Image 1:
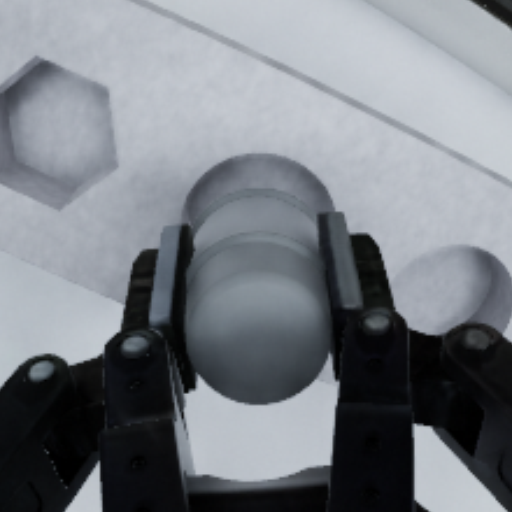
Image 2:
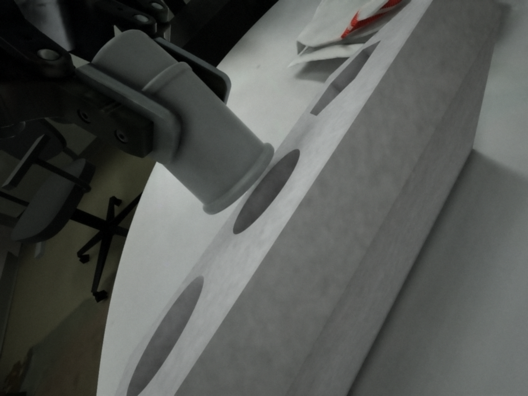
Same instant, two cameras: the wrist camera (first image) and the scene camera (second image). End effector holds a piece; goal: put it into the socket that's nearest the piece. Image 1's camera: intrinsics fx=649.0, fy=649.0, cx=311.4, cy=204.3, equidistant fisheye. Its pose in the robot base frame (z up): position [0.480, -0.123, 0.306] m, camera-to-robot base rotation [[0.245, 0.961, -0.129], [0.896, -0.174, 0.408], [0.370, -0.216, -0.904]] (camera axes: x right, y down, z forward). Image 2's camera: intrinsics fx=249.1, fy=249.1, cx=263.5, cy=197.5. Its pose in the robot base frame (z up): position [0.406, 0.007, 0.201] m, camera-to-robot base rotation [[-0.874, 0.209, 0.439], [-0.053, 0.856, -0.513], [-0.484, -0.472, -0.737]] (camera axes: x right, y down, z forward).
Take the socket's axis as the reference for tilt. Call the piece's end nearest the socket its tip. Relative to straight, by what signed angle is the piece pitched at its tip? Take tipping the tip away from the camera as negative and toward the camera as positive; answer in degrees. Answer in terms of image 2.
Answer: -8°
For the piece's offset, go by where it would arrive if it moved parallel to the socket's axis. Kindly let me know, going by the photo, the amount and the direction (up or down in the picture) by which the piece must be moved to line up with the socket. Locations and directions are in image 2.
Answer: Up, 3.2 mm
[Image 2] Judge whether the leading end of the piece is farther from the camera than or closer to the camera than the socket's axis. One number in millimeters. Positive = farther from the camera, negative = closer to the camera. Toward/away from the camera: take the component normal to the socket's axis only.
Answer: 4.8
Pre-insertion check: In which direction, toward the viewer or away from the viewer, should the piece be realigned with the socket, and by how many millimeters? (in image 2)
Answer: Toward the viewer, 4.8 mm
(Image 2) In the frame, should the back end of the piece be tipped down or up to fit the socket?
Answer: down
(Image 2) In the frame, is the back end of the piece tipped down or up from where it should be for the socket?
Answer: up
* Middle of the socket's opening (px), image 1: (258, 229)
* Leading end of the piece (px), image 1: (258, 260)
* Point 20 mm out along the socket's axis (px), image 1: (260, 254)
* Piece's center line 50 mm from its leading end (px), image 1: (259, 309)
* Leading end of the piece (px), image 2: (240, 180)
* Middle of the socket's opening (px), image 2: (264, 190)
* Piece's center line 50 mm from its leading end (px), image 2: (156, 97)
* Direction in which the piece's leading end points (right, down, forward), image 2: [0.66, 0.66, 0.36]
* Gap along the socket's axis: 11.2 mm
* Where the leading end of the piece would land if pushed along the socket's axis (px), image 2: (258, 194)
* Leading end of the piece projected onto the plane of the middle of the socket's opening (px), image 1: (257, 246)
